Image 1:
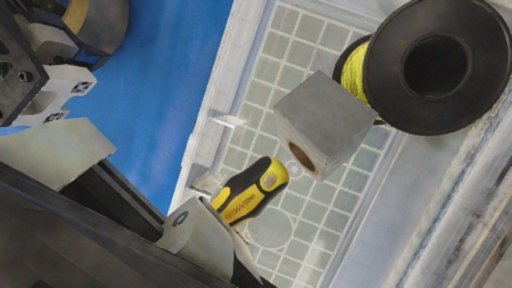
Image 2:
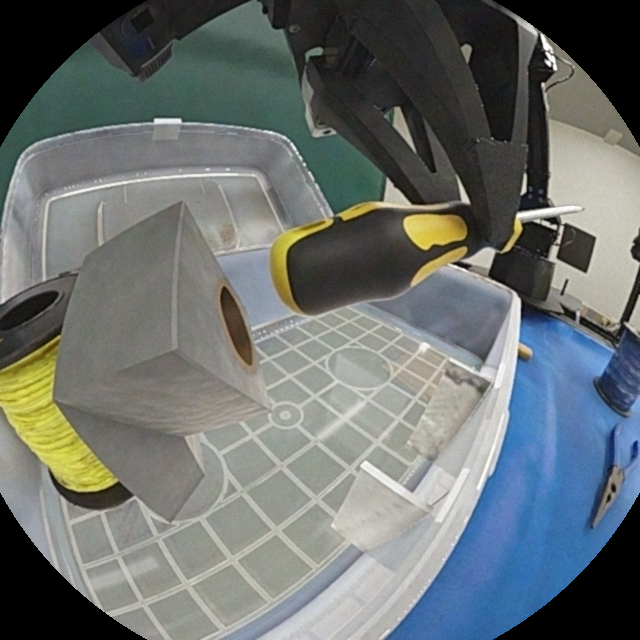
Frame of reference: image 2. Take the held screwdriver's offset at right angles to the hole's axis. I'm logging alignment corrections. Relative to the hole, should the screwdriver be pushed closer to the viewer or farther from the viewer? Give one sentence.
It should be pushed farther from the viewer.
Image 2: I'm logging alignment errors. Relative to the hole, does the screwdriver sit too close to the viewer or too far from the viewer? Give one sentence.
It sits too close to the viewer.
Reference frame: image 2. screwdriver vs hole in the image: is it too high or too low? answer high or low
high
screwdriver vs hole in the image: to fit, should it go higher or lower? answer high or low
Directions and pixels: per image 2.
low
